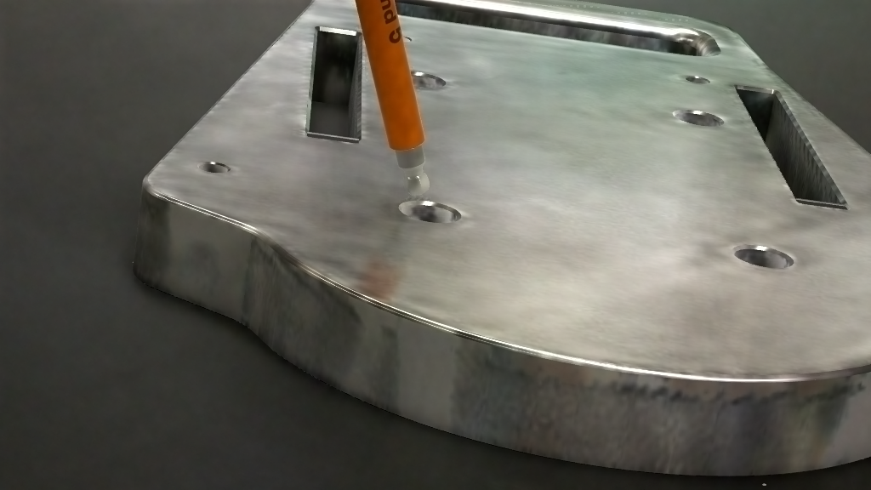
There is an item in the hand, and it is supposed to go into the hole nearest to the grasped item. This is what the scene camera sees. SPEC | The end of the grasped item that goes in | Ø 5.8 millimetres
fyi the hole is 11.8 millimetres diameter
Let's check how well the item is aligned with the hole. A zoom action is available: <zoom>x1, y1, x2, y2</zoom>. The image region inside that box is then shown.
<zoom>310, 50, 510, 250</zoom>
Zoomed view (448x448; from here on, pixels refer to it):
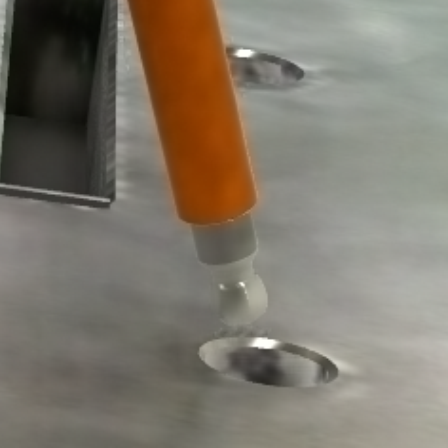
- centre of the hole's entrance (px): [268, 362]
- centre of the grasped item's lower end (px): [242, 317]
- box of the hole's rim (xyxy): [205, 339, 331, 385]
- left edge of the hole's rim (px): [205, 352]
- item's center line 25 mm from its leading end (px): [186, 72]
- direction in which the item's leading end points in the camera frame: [0.20, 0.88, 0.44]
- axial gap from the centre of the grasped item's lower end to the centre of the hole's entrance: 3 mm
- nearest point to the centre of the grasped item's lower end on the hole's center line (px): [273, 332]
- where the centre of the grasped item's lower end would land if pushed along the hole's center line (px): [238, 346]
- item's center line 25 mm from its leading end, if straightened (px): [282, 60]
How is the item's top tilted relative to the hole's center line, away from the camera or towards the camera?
towards
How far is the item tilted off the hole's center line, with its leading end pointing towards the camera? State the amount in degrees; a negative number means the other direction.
-8
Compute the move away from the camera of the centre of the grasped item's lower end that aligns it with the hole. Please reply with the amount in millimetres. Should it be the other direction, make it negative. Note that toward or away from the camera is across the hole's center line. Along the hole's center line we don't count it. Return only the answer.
-3
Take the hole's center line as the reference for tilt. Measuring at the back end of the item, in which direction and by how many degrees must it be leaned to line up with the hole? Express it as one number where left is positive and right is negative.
-20°
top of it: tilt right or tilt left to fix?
right
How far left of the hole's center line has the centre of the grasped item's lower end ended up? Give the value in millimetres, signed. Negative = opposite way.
3
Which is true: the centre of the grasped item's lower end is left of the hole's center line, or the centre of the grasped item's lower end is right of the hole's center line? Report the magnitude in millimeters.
left, 3 mm
